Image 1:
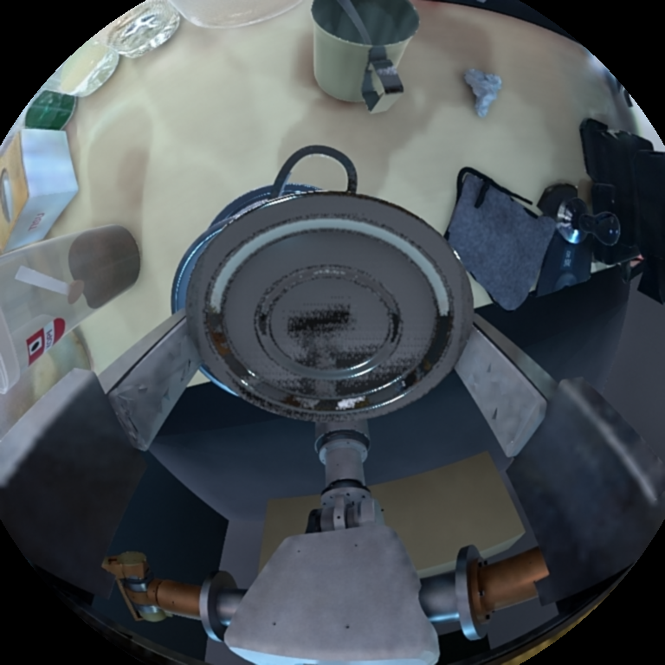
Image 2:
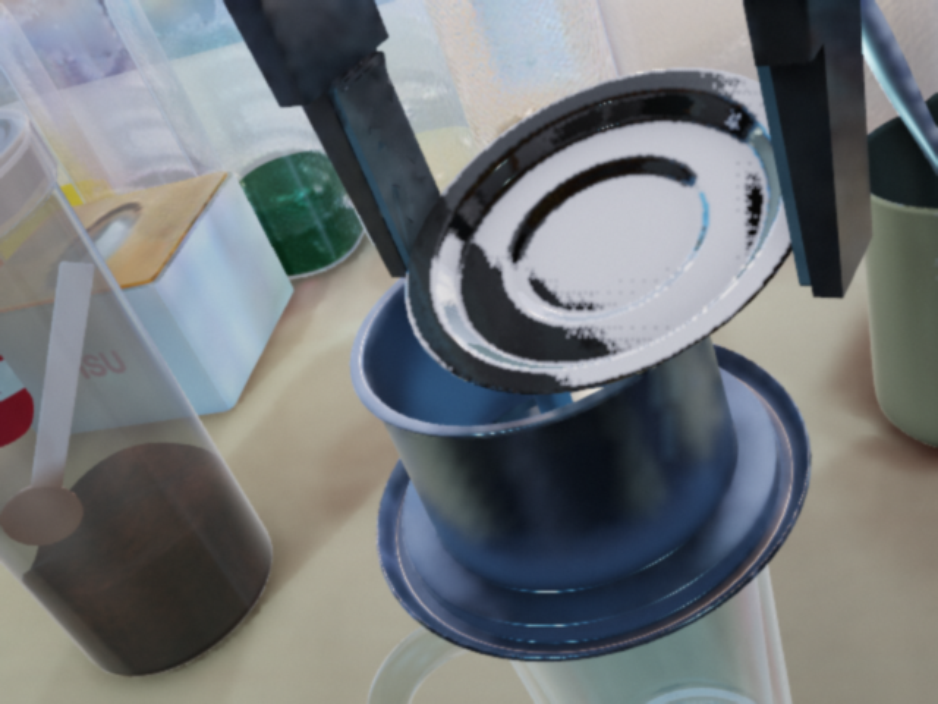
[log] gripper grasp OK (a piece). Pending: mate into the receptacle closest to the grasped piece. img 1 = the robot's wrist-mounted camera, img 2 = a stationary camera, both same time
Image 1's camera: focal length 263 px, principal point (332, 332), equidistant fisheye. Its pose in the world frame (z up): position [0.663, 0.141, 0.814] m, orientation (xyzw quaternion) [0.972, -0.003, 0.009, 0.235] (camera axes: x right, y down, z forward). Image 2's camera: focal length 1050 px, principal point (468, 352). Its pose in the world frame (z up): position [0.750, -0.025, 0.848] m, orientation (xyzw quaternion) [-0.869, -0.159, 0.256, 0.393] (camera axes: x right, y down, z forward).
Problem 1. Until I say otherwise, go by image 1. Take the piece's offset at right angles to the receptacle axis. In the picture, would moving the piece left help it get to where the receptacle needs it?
Yes

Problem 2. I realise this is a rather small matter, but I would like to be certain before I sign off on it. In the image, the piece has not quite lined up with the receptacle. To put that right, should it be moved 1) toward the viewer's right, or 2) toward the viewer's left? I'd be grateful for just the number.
2
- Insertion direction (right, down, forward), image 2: [0.32, 0.76, 0.56]

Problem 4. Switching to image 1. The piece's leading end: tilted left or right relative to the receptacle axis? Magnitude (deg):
2° left
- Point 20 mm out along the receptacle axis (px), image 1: (249, 356)
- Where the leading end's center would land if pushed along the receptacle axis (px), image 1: (328, 310)
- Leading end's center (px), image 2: (609, 244)
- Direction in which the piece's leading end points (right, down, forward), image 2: [0.44, 0.59, 0.67]
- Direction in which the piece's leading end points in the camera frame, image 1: [0.01, -0.65, 0.76]
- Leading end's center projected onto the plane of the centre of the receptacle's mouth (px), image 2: (625, 299)

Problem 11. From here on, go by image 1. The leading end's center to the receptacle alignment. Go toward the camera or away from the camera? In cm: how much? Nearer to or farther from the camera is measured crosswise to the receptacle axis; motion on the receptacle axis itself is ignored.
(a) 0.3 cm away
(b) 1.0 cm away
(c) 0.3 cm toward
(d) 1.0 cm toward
b
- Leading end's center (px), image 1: (329, 328)
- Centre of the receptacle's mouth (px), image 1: (265, 323)
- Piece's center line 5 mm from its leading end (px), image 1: (328, 341)

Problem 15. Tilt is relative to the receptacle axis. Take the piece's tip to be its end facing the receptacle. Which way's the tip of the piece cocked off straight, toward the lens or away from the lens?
Toward

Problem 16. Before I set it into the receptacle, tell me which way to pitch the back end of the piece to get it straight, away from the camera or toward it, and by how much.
Toward the camera by 13°
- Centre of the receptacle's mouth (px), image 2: (520, 307)

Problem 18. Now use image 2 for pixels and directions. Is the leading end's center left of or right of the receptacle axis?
Right
